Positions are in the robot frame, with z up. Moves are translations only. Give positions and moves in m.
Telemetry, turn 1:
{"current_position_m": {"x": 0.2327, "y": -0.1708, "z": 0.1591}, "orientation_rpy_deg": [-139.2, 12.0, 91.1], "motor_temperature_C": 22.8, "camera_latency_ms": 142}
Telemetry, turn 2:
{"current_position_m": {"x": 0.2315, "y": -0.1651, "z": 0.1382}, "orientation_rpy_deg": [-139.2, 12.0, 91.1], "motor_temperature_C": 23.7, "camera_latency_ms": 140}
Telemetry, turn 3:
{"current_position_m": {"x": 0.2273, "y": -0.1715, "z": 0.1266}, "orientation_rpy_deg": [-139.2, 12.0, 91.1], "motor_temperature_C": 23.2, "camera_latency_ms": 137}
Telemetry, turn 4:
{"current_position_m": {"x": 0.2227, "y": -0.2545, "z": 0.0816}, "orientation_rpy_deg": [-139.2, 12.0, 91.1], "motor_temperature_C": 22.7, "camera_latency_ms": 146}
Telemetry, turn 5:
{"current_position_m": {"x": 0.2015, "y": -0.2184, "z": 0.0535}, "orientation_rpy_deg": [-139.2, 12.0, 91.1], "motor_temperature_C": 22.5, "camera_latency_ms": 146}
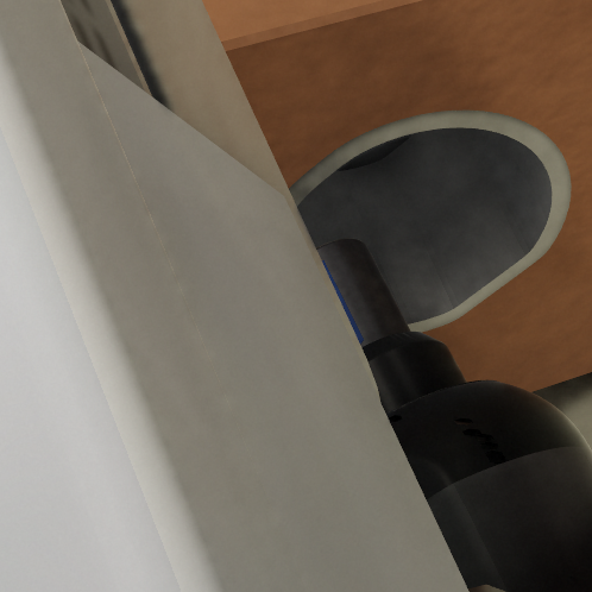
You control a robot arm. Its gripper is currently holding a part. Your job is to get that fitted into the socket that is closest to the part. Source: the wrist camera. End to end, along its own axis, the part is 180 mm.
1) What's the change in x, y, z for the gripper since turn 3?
{"x": -0.0258, "y": -0.0469, "z": -0.0731}
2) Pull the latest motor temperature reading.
22.5 C
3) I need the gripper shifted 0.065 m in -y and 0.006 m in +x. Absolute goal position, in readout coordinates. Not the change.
{"x": 0.2075, "y": -0.2834, "z": 0.0535}
